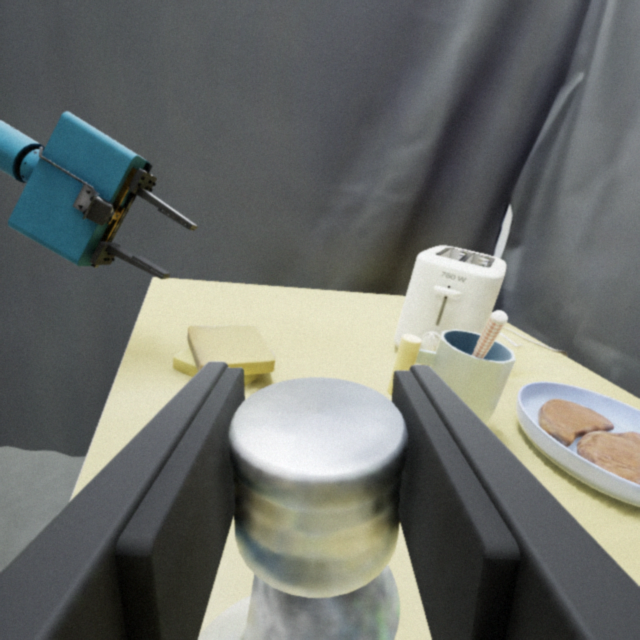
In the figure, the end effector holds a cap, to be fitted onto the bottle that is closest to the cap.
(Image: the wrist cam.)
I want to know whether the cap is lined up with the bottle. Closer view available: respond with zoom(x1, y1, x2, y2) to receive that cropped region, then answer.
zoom(160, 330, 470, 640)
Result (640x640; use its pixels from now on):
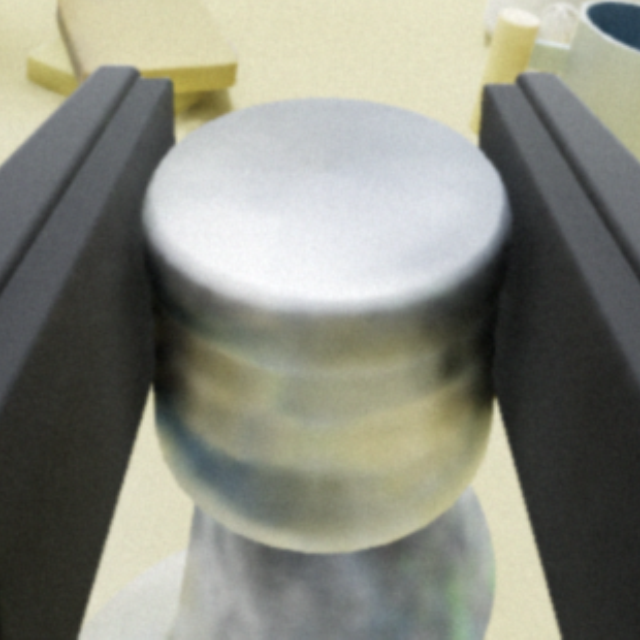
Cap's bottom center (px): (323, 396)
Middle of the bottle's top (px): (344, 527)
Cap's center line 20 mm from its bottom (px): (327, 199)
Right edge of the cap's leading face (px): (491, 430)
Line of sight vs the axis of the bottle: 34 degrees
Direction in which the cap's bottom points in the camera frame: [-0.02, 0.95, 0.30]
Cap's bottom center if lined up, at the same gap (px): (367, 442)
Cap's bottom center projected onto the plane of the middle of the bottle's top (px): (303, 481)
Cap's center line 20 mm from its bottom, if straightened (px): (365, 214)
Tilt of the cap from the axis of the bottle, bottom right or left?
Right
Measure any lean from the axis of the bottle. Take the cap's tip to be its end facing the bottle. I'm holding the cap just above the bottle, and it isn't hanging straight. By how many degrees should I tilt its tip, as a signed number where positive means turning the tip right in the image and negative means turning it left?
-10°
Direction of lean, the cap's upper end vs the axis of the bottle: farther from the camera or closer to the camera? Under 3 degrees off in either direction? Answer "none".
none
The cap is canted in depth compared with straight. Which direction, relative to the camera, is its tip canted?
Toward the camera
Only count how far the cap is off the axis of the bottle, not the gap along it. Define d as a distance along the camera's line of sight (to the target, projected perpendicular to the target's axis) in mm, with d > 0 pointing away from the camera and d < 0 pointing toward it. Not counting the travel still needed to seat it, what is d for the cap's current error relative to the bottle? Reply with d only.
2.8
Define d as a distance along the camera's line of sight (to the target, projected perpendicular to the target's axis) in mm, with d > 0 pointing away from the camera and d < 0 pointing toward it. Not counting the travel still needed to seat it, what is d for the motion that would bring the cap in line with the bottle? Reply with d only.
-2.8
